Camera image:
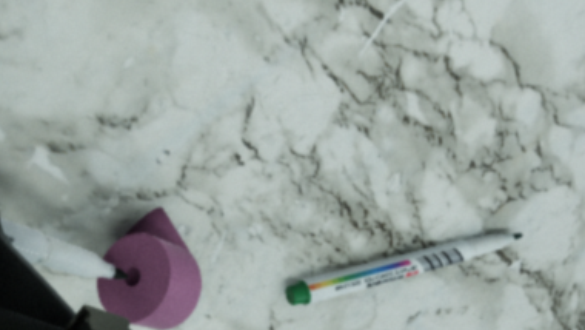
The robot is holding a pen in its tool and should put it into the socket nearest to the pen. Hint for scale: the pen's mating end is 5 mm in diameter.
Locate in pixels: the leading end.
[127, 276]
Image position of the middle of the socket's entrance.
[132, 276]
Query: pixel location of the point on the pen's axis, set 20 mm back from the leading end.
[79, 261]
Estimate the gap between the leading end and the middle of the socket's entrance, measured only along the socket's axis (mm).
2.7
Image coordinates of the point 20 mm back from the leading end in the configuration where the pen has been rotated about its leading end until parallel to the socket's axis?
[89, 265]
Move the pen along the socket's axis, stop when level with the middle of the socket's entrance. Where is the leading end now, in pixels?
[132, 278]
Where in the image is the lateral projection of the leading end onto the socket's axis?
[127, 275]
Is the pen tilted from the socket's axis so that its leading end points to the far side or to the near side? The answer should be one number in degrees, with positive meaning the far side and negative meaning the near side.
-14
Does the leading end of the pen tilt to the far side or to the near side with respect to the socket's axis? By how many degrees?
14 degrees to the near side
